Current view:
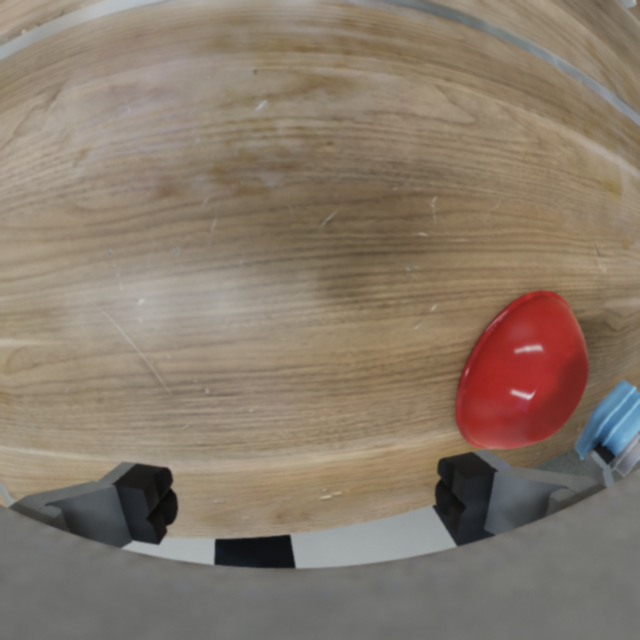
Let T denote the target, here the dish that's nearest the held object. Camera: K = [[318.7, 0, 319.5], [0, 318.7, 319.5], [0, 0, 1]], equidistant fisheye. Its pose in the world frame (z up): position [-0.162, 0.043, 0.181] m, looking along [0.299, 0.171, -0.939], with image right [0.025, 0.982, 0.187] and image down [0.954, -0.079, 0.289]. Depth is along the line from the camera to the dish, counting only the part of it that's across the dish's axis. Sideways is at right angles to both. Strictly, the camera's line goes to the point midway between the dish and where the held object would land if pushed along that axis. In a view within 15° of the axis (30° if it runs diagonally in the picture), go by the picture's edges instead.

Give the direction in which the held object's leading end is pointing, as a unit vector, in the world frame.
[-0.24, -0.09, -0.97]
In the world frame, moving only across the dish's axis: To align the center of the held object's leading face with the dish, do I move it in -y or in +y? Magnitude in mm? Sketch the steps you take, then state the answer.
Move down in the image ≈ 6.5 mm, along [0.87, -0.48, 0.00]
Move away from the camera ≈ 4.8 mm, along [0.48, 0.87, 0.00]
y: 6.5 × -0.48 + 4.8 × 0.87 = 1.1 mm
So: +y, 1.1 mm
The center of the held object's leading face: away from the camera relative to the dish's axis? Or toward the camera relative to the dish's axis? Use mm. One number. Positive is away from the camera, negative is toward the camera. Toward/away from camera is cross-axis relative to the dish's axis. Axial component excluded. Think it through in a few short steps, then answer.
Leading end at [597, 414], dish at [560, 398]
Gap along the axis ≈ 41.9 mm
Pushed straight on, it lands at [562, 390]
Its miss has a component of 2.5 px toward the camera
Scale that way ≈ 0.51 px/mm
Offset = 2.5 / 0.51 = 4.9 mm
So: -4.9
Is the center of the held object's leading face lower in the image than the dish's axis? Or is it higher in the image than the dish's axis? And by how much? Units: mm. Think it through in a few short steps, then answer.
Leading end at [597, 414], dish at [560, 398]
Gap along the axis ≈ 41.9 mm
Pushed straight on, it lands at [562, 390]
Its miss has a component of 7.7 px up in the image
Scale that way ≈ 1.19 px/mm
Offset = 7.7 / 1.19 = 6.5 mm
So: higher, 6.5 mm
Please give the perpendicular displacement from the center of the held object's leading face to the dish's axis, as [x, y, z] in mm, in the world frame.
[8.0, 1.1, 0.0]
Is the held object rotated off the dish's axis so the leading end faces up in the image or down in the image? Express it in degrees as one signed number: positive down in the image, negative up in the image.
-9
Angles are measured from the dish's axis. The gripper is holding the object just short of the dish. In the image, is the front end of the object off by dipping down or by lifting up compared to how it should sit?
up
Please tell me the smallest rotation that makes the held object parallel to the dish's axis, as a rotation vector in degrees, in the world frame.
[5, -14, 0]
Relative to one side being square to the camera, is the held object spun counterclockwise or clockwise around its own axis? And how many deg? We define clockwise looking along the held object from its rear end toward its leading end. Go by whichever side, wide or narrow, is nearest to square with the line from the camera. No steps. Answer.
clockwise, 35°
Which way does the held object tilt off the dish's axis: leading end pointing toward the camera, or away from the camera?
toward
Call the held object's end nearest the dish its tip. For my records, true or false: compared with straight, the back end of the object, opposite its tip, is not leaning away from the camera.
False
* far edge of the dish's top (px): [576, 409]
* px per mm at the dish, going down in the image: 1.2
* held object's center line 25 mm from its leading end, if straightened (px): [621, 429]
